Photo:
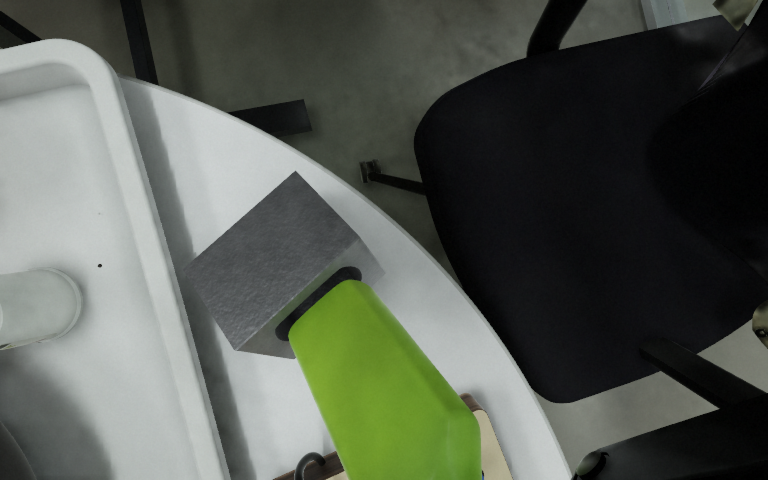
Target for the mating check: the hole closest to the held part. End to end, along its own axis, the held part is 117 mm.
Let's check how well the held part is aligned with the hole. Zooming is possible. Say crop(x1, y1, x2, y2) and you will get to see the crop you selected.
crop(160, 130, 510, 480)
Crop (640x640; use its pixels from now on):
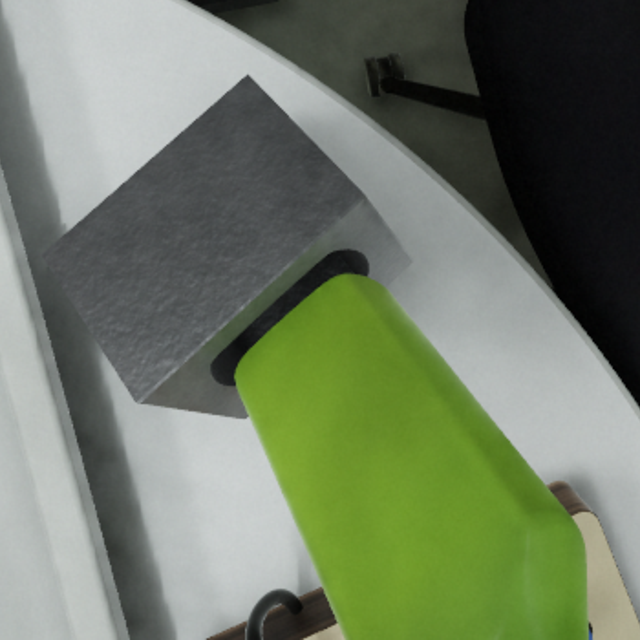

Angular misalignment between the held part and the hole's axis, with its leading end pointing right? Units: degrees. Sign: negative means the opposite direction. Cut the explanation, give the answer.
5

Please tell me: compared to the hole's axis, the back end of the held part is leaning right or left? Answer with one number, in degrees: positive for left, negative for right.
5

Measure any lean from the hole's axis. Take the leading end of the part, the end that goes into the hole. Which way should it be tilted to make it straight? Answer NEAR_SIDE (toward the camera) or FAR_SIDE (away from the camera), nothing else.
NEAR_SIDE

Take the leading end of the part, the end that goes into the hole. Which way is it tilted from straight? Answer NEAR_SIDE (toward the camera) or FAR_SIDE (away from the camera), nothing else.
FAR_SIDE

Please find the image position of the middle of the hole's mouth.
(295, 319)

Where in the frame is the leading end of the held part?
(318, 343)

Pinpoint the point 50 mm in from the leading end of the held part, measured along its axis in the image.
(409, 493)

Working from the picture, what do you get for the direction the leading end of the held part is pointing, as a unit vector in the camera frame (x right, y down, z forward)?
[-0.46, -0.44, 0.77]

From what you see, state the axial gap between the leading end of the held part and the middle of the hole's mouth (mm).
9.1 mm

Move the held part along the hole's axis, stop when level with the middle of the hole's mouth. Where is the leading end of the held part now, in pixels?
(297, 318)

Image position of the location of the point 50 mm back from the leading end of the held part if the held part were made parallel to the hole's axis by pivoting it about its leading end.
(450, 505)

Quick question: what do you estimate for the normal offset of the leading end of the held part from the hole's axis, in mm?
0.7 mm
